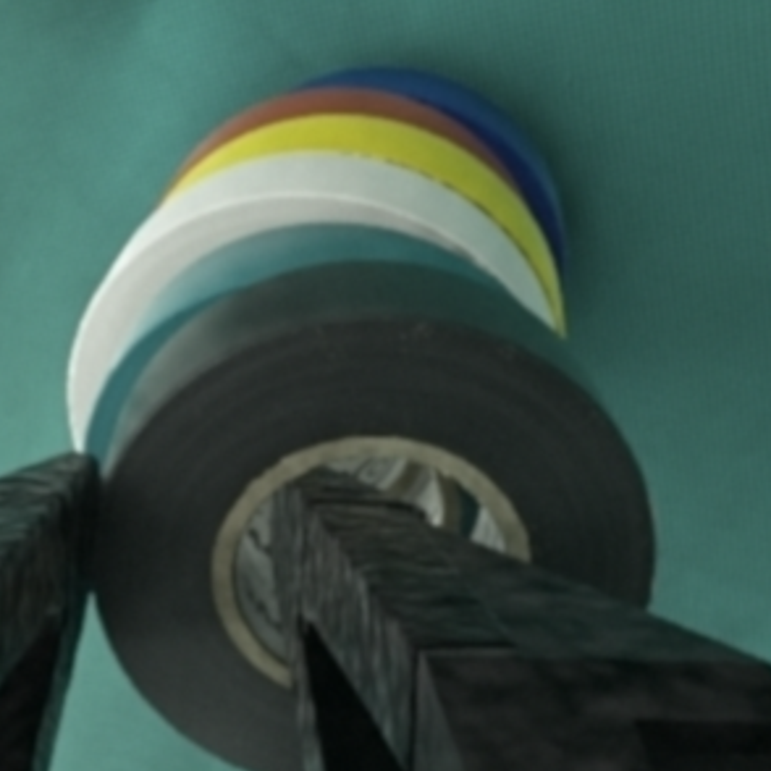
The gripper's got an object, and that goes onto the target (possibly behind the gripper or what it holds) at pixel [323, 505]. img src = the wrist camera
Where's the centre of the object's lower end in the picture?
(359, 497)

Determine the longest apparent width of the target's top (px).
510 px

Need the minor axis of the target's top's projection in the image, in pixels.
425 px

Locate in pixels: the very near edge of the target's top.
(362, 274)

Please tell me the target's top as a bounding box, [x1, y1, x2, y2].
[82, 273, 585, 703]

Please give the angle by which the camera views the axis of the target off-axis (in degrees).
34°

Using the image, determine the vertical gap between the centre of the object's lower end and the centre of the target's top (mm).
7.3 mm

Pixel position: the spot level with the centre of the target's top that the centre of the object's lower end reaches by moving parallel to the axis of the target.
(364, 468)

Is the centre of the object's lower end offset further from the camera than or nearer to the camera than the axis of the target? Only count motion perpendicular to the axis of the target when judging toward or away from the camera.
Nearer

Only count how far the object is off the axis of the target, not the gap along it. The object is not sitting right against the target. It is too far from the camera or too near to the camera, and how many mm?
Too near to the camera, by 7.2 mm.

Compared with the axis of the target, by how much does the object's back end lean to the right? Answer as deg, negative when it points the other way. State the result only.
8

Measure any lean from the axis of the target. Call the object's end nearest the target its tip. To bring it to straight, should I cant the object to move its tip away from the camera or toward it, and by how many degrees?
Tip toward the camera, 5°

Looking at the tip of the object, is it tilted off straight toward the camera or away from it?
Away
